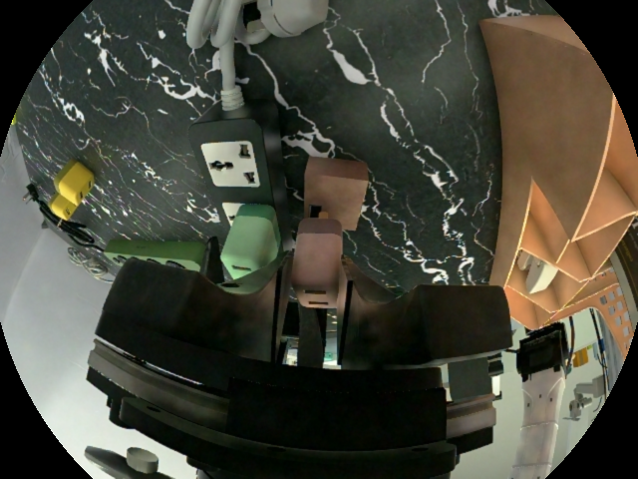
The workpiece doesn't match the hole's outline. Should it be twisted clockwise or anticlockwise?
clockwise
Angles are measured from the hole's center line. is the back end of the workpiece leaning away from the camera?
yes
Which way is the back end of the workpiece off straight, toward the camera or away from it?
Away from the camera, by 1.6°.
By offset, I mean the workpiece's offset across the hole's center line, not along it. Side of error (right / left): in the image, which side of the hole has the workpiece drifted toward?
Right
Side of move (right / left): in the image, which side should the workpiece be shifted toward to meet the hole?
Left
